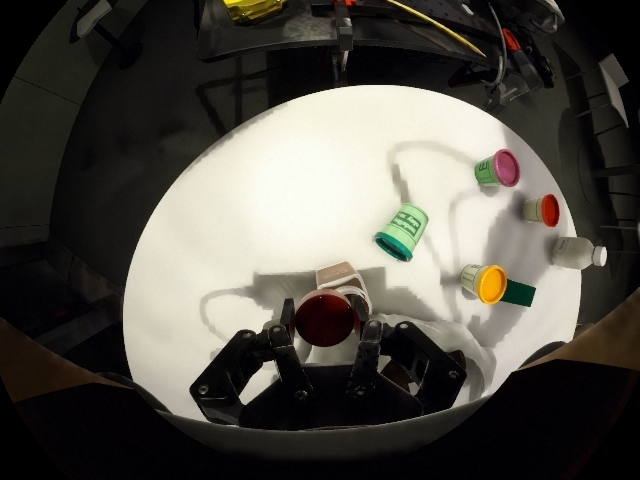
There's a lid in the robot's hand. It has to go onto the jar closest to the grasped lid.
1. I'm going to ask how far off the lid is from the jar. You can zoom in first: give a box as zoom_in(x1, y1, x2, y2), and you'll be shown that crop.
zoom_in(260, 220, 450, 410)
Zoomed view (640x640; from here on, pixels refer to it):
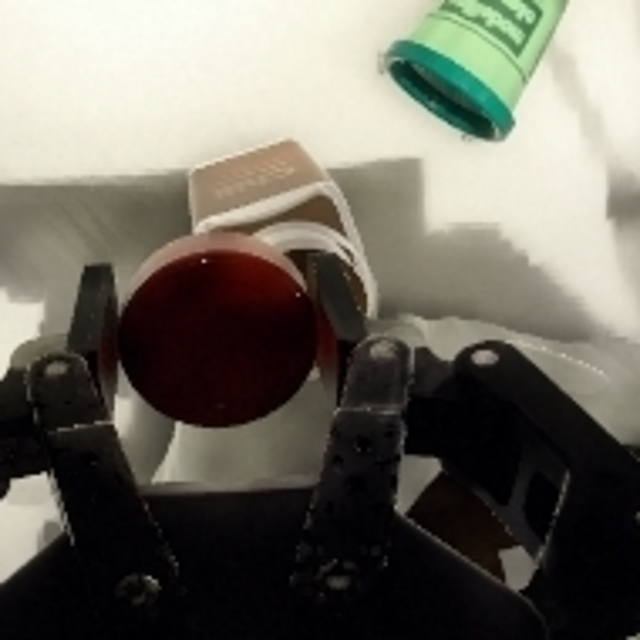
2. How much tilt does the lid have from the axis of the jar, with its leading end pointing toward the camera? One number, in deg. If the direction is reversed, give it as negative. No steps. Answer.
+0.9
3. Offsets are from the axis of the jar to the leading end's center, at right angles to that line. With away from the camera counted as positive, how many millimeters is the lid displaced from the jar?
-5.8 mm
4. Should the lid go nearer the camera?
No
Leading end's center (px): [216, 319]
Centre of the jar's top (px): [301, 312]
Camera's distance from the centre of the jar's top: 19.7 cm
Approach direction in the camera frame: [-0.03, -0.08, 1.00]
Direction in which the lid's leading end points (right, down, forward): [-0.02, -0.10, 1.00]
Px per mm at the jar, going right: 4.2
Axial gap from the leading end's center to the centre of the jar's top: 4.3 mm
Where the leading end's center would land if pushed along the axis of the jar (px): [215, 312]
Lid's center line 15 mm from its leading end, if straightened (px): [220, 345]
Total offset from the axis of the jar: 20.7 mm
